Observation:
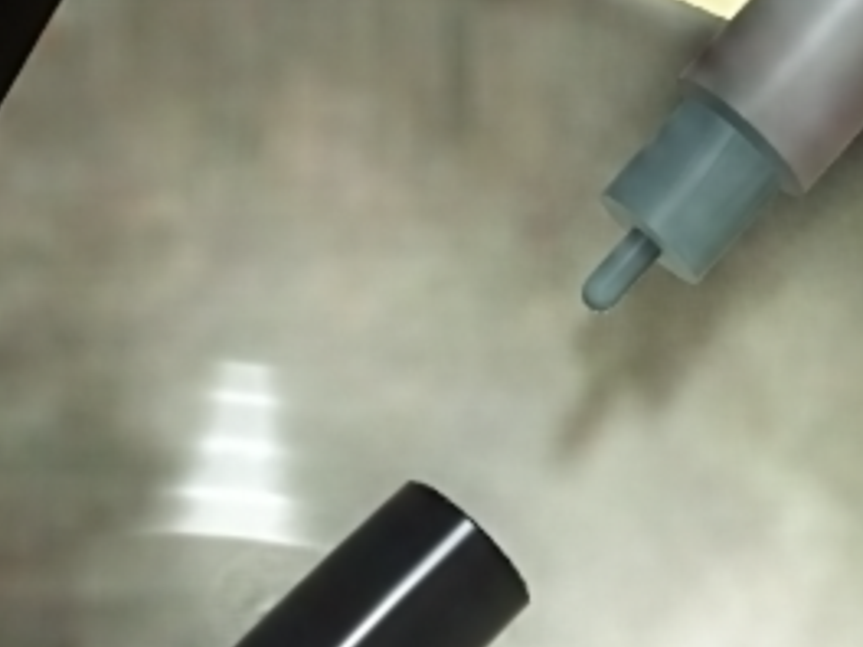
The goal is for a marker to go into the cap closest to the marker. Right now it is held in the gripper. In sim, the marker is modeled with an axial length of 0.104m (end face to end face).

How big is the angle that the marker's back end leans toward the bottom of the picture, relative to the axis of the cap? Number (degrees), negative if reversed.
-3.6
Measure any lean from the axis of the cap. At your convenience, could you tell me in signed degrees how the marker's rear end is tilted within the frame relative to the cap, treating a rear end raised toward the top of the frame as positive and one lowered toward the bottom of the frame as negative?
+3.6°
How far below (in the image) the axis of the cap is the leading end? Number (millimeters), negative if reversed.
-6
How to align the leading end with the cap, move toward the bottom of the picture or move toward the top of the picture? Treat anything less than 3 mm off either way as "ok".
down
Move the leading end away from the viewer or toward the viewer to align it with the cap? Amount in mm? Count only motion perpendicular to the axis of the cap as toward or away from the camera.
toward, 1 mm
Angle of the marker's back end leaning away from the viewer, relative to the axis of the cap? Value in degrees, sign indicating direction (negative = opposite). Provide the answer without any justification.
-9.0
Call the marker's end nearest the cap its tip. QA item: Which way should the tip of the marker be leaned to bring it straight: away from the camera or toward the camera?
The tip should be leaned 9.0° toward the camera.
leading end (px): (587, 307)
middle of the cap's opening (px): (470, 541)
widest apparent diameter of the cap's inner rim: 152 px
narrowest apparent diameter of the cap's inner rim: 30 px
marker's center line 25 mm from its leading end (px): (814, 52)
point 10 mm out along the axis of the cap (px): (567, 444)
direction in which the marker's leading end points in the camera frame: [-0.66, 0.75, -0.06]
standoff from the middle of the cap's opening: 19 mm
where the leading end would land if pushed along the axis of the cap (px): (408, 483)
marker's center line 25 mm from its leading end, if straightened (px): (819, 80)
